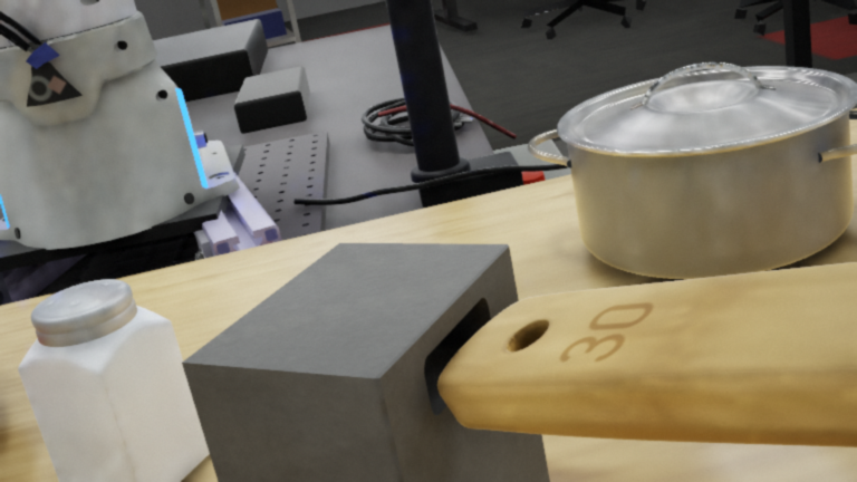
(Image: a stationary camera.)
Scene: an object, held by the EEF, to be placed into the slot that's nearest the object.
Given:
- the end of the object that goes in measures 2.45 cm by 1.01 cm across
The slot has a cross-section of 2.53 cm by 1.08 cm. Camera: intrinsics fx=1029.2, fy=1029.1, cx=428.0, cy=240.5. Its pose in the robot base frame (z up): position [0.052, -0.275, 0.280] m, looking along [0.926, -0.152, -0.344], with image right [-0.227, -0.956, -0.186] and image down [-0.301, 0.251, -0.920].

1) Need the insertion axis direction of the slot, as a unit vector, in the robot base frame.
[0.65, 0.76, 0.00]
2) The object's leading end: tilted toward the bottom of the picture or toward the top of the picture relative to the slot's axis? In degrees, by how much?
Down, 3°
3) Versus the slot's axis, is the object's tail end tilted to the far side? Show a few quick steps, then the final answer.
If it were straight, the object would be seen about 64° from end-on
It's seen about 37° from end-on
Its tail end leans 64 - 37 = 27° to the near side, so its leading end points to the far side
Final answer: No
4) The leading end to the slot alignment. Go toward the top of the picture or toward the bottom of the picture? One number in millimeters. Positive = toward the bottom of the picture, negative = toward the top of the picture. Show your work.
Leading end at (476, 361), slot at (461, 354)
Gap along the axis ≈ 3.8 mm
Pushed straight in, it lands at (456, 360)
Its miss has a component of 6.3 px toward the bottom of the picture
Scale that way ≈ 5.91 px/mm
Offset = 6.3 / 5.91 = 1.1 mm
Final answer: -1.1
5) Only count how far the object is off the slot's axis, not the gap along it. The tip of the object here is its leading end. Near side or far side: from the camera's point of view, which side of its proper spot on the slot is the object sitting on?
Near side
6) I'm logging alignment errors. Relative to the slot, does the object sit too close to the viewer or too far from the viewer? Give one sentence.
It sits too close to the viewer.
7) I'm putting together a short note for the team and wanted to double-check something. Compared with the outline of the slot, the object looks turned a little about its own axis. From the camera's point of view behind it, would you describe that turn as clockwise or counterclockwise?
Counterclockwise
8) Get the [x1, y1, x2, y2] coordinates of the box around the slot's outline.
[421, 293, 495, 420]
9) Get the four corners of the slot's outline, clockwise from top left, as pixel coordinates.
(485, 293), (495, 347), (434, 420), (421, 362)
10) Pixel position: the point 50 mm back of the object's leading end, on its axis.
(711, 361)
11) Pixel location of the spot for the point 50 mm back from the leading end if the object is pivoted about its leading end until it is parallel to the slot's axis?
(788, 383)
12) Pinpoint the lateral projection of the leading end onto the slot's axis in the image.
(481, 355)
